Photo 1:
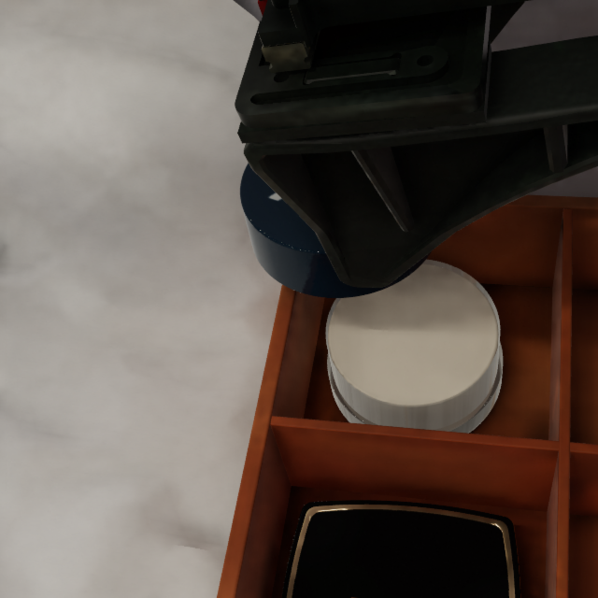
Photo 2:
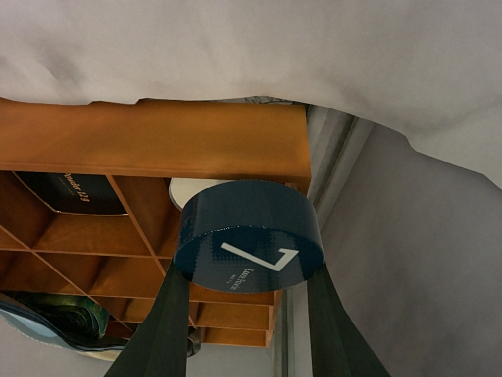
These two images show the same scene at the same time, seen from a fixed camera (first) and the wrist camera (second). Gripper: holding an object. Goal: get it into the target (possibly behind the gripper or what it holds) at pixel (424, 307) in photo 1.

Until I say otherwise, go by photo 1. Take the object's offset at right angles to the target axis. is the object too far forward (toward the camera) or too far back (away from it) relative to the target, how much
too far back, 25 mm

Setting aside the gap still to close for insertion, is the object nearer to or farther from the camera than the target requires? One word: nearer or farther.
farther

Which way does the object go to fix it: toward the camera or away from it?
Toward the camera, 25 mm.

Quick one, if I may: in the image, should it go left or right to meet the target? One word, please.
right

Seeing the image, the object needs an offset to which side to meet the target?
The right

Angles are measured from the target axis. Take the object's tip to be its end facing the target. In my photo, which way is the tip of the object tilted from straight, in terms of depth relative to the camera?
Toward the camera

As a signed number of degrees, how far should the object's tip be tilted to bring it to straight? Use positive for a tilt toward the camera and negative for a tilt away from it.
-5°
